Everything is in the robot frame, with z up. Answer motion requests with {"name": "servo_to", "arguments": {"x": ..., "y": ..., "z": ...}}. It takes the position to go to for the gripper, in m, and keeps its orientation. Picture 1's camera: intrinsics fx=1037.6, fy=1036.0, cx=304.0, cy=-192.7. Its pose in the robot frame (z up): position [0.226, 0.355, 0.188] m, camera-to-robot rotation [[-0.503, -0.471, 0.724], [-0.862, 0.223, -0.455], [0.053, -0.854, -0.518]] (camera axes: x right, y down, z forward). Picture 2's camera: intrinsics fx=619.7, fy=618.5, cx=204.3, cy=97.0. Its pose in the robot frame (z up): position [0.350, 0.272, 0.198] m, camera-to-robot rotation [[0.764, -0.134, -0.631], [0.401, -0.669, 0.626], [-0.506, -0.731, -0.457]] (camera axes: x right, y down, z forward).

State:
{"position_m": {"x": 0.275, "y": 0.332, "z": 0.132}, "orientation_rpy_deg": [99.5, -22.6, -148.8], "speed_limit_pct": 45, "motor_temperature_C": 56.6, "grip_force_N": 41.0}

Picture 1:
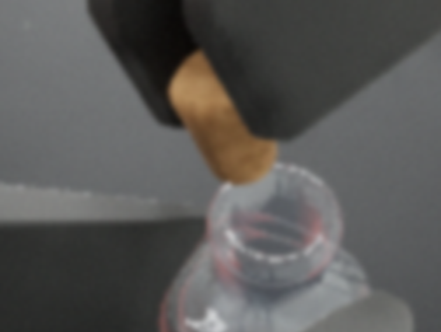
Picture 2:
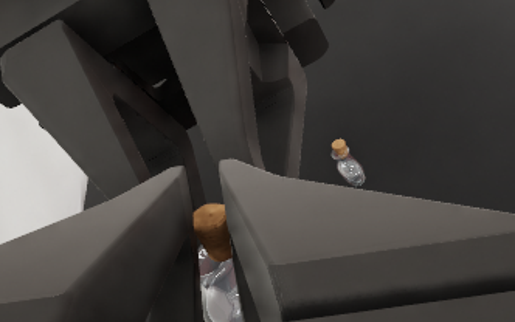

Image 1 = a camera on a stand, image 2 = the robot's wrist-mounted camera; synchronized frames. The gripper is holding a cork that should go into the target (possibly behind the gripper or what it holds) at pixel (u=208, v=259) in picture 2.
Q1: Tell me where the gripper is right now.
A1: {"x": 0.275, "y": 0.332, "z": 0.132}
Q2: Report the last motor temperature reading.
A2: 56.6 C
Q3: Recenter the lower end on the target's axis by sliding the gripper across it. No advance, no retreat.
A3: {"name": "servo_to", "arguments": {"x": 0.271, "y": 0.332, "z": 0.132}}
